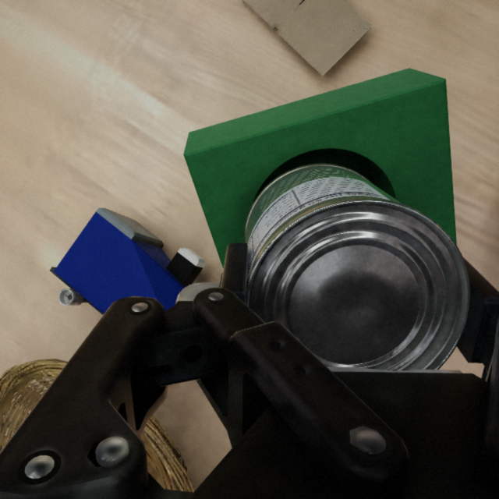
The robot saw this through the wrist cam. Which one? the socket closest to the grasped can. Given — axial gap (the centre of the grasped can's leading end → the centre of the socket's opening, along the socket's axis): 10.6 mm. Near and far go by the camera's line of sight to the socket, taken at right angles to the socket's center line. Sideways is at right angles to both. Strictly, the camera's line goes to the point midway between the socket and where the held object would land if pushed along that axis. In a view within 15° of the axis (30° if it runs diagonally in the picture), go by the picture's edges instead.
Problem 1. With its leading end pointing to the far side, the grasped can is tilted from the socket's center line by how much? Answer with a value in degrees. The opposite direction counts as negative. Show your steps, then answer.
If it were straight, the grasped can would be seen about 28° from end-on
It's seen about 19° from end-on
Its tail end leans 28 - 19 = 9° to the near side, so its leading end points to the far side
Final answer: 9
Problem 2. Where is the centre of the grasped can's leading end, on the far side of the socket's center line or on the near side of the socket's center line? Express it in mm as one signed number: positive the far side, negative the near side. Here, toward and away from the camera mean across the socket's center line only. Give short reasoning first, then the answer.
Leading end at (317, 237), socket at (323, 221)
Gap along the axis ≈ 10.6 mm
Pushed straight in, it lands at (313, 227)
Its miss has a component of 0.9 px to the far side
Scale that way ≈ 1.9 px/mm
Offset = 0.9 / 1.9 = 0.5 mm
Final answer: 0.5
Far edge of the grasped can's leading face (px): (346, 297)
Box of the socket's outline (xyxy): [249, 148, 396, 284]
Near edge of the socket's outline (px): (293, 157)
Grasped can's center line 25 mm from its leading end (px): (327, 255)
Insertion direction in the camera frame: [-0.06, -0.46, 0.89]
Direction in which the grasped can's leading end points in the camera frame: [-0.01, -0.32, 0.95]
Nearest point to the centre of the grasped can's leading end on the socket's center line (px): (328, 231)
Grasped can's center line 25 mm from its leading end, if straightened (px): (329, 264)
